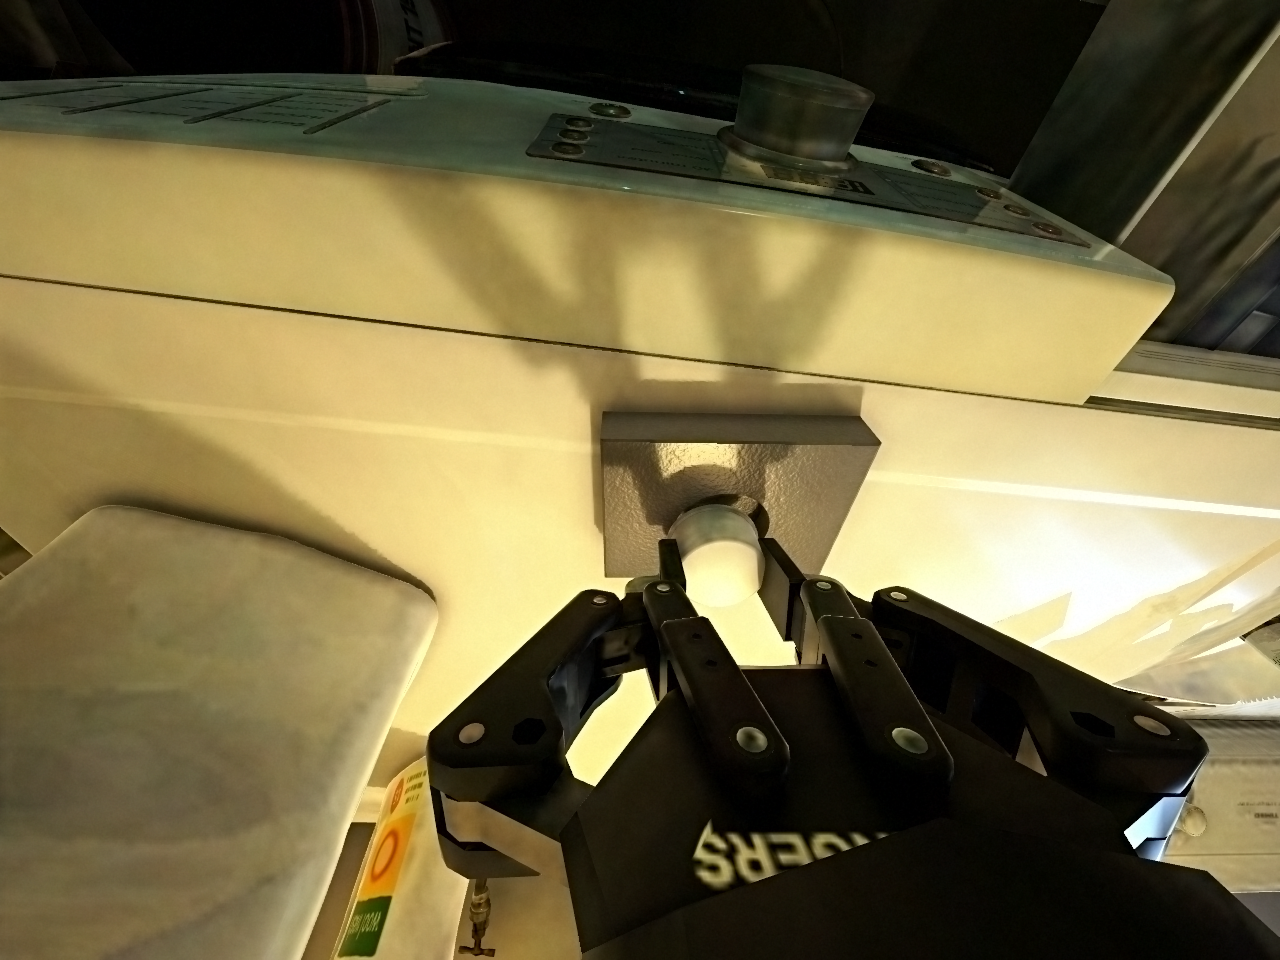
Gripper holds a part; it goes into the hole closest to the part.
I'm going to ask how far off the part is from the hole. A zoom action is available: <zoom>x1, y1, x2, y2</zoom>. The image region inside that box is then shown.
<zoom>630, 420, 860, 650</zoom>
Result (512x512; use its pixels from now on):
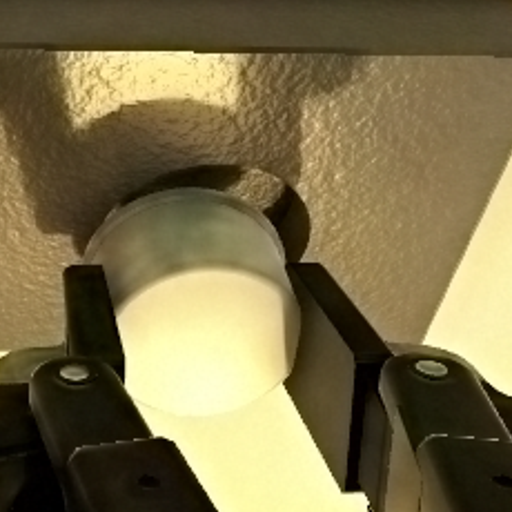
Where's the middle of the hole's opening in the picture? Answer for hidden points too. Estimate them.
x=203, y=242
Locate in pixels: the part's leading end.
x=181, y=271
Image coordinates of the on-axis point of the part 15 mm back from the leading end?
x=195, y=324
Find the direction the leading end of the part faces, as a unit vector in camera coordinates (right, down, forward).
[-0.01, -0.48, 0.87]
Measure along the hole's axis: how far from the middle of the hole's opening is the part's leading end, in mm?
6.2 mm
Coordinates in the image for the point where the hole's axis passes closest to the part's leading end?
x=209, y=267
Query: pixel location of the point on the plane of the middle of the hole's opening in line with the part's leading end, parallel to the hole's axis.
x=176, y=247
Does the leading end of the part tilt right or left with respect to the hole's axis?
left
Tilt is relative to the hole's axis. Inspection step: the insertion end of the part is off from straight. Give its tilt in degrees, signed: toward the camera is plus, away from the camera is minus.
-10.1°
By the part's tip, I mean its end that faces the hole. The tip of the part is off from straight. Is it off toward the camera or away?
away
